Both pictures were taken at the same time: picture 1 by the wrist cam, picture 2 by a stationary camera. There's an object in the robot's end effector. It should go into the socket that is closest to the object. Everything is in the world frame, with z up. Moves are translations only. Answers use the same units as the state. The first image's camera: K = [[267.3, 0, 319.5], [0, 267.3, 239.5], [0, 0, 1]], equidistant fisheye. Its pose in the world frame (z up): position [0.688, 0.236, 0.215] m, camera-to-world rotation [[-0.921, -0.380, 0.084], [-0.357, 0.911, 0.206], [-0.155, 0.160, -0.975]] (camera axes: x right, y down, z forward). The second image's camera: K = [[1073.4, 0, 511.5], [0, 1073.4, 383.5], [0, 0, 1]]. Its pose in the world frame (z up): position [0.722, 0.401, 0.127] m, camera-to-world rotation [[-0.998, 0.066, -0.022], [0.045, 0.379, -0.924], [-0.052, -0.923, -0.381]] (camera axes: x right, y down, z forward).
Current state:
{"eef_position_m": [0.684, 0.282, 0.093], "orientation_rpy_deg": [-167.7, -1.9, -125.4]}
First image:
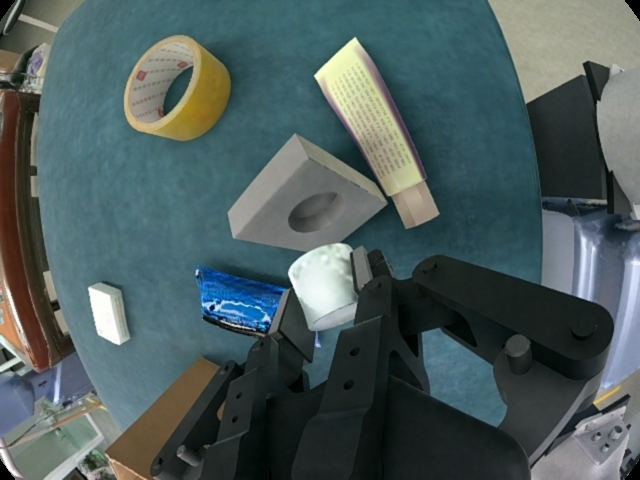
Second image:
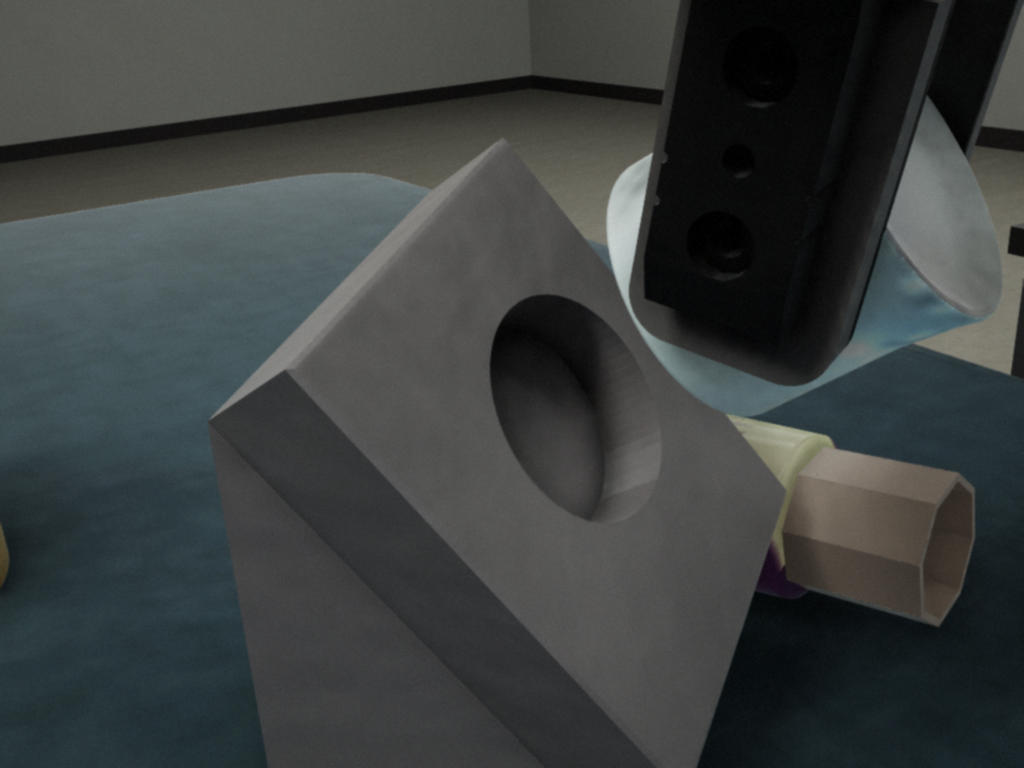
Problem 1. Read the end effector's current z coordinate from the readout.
0.093
